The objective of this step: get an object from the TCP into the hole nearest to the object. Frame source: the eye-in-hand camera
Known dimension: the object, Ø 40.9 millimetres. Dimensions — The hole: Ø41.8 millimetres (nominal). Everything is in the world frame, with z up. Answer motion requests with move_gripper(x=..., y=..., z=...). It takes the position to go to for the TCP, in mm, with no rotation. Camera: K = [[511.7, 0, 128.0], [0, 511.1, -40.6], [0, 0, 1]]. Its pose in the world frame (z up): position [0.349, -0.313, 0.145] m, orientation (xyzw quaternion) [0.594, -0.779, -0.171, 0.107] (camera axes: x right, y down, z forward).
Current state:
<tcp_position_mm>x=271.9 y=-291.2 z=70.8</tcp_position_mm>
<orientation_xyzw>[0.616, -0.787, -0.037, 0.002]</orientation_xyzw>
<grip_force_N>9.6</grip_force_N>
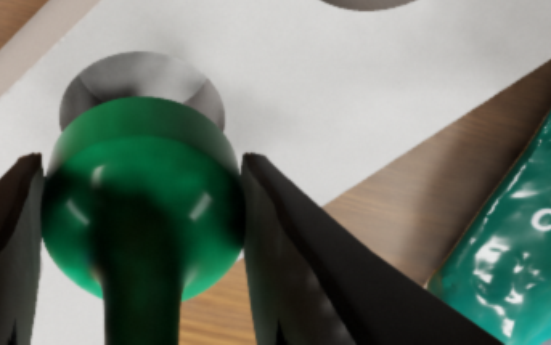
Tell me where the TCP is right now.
x=271.9 y=-291.2 z=70.8
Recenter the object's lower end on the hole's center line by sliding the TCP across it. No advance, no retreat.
move_gripper(x=270.4, y=-290.2, z=70.8)
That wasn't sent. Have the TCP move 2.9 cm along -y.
move_gripper(x=271.9, y=-320.2, z=70.8)
